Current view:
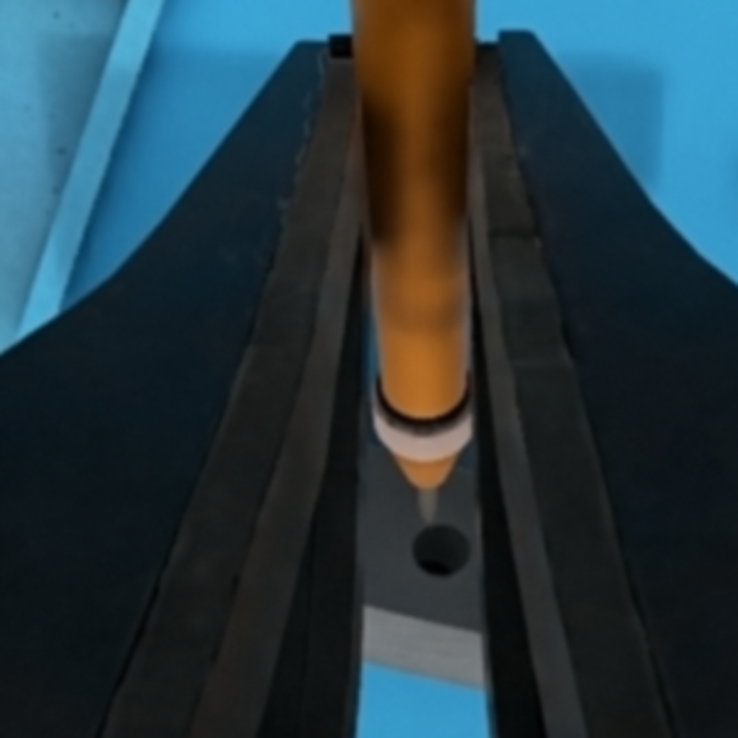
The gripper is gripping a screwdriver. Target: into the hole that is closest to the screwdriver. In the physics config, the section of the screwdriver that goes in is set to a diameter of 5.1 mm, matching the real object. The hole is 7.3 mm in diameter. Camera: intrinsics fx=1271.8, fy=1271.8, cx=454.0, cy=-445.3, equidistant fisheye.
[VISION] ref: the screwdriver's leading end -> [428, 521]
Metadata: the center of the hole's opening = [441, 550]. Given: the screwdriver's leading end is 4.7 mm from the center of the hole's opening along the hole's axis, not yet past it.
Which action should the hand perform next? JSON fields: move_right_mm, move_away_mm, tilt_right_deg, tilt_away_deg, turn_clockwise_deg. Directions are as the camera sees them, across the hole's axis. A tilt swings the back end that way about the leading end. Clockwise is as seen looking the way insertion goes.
{"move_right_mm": 2.6, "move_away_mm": -2.2, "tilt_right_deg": 5, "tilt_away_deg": -2, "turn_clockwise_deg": 0}
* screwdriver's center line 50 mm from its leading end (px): [422, 353]
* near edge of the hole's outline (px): [433, 574]
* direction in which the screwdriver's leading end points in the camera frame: [0.00, 0.89, 0.46]
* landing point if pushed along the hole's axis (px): [425, 530]
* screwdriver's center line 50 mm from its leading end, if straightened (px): [467, 377]
